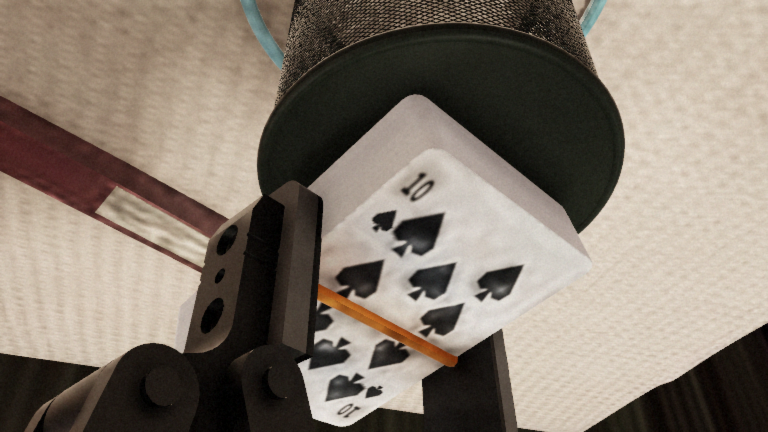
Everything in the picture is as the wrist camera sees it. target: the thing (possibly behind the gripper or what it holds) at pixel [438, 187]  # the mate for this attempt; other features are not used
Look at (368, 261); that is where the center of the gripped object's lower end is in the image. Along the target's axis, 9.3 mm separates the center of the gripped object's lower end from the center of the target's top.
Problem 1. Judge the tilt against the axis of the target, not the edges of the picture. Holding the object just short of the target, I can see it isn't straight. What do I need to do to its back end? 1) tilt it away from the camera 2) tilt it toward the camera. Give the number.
1

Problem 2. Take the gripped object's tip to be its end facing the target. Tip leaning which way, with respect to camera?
Away from the camera.

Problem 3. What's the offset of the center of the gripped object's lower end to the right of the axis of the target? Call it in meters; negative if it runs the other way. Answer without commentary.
-0.0177

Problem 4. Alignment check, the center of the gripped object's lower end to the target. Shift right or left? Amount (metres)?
0.0177 m right

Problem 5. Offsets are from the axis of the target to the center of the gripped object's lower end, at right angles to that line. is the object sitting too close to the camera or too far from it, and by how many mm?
too far from the camera, 15.5 mm

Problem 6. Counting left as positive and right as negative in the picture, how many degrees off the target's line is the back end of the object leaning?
-8°

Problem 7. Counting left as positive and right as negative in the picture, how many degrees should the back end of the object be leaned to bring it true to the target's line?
8°

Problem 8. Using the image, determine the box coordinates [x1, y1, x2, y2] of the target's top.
[257, 29, 625, 287]

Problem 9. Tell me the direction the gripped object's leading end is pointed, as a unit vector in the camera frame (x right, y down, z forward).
[-0.14, -0.68, 0.72]

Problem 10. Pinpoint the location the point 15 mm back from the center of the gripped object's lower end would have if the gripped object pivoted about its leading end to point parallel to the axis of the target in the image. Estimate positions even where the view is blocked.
(367, 313)

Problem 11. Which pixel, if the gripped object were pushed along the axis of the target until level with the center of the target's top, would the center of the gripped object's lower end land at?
(368, 231)

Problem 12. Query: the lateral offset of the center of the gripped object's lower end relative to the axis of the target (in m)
0.0236

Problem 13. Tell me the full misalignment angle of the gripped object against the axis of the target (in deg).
10
